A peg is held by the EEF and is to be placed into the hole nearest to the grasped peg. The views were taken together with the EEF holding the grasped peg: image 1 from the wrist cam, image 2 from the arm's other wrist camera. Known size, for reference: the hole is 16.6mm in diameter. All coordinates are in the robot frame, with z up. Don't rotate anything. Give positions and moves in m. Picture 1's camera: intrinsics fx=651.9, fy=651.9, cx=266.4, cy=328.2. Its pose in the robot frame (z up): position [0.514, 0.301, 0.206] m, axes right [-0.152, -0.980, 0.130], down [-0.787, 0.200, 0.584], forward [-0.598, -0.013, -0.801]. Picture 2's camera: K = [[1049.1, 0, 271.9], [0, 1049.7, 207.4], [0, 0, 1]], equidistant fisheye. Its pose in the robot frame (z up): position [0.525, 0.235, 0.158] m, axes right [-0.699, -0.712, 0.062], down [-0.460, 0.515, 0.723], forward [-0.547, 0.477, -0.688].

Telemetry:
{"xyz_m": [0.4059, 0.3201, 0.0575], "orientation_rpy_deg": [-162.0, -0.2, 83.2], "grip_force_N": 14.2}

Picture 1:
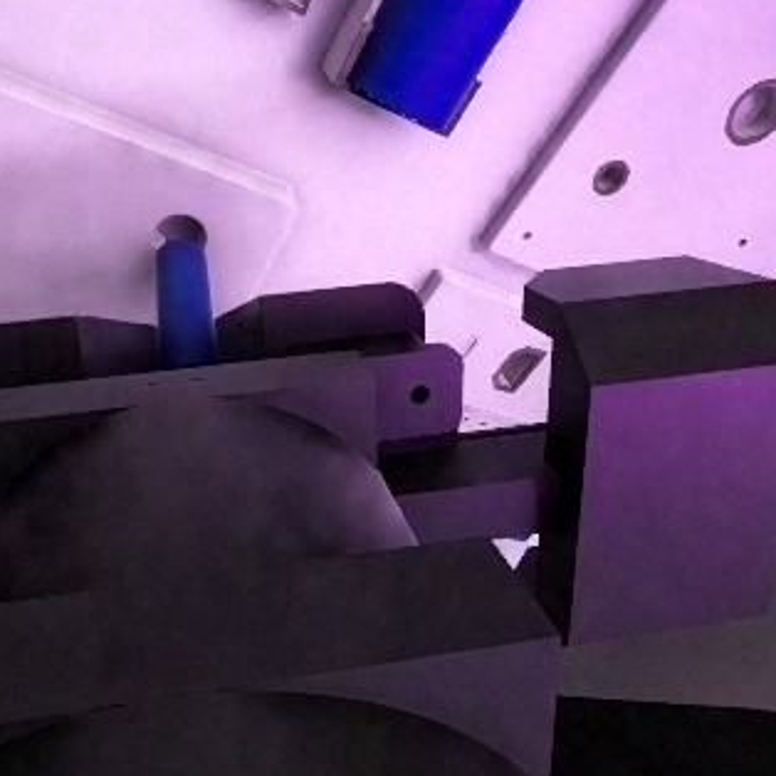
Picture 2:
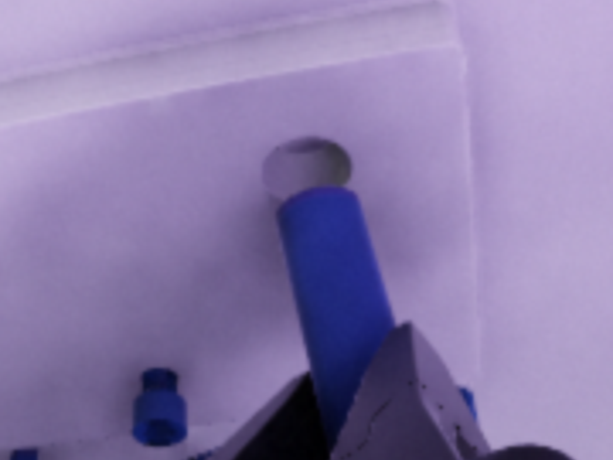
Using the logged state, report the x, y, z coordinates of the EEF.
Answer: [0.4059, 0.3201, 0.0575]

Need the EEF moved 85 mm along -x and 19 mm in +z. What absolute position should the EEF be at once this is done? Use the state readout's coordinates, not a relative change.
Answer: [0.3209, 0.3201, 0.0765]

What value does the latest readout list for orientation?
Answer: [-162.0, -0.2, 83.2]

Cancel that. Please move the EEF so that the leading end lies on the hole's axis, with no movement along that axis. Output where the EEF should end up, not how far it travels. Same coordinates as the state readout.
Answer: [0.4083, 0.3195, 0.0575]
